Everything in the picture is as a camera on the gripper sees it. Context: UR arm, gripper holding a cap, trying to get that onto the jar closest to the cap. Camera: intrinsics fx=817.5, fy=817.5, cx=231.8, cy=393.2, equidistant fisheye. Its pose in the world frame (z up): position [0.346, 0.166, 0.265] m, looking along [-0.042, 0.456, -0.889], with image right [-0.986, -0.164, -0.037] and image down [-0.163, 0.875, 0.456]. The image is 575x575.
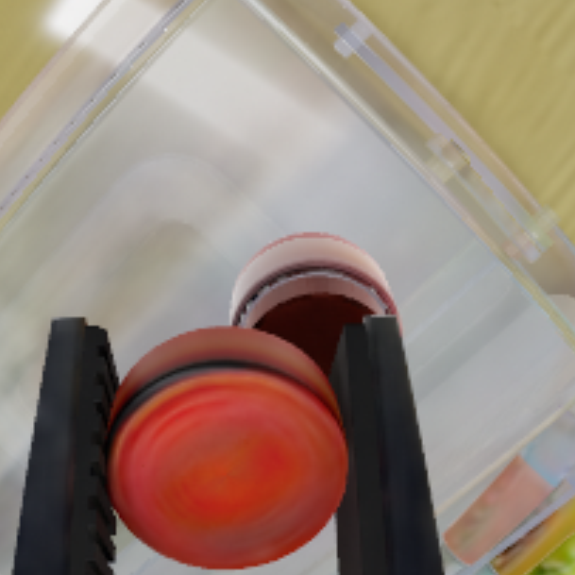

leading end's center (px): (225, 432)
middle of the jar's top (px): (319, 368)
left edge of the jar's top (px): (239, 370)
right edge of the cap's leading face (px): (340, 426)
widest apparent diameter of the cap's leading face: 230 px
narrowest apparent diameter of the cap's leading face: 200 px
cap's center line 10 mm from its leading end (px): (225, 469)
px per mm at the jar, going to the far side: 5.2
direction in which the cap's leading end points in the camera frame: [-0.02, -0.45, 0.89]
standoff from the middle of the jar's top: 25.7 mm
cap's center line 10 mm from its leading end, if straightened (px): (221, 469)
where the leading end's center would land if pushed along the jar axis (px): (231, 358)

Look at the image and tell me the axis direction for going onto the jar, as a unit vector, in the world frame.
[0.00, 0.00, -1.00]

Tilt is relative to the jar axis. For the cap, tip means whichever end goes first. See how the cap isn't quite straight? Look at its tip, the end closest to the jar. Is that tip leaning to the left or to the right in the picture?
Left

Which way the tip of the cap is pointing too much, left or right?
It points too much to the left.

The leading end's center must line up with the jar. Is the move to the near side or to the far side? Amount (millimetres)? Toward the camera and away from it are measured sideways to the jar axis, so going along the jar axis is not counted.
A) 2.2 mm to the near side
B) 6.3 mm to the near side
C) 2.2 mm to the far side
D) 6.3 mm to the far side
C

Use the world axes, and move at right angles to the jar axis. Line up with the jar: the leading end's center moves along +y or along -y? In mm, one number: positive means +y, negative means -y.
-1.0

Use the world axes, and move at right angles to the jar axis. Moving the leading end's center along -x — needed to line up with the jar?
yes

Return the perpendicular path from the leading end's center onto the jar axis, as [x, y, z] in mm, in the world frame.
[-15.3, -1.0, 0.0]
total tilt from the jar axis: 3°
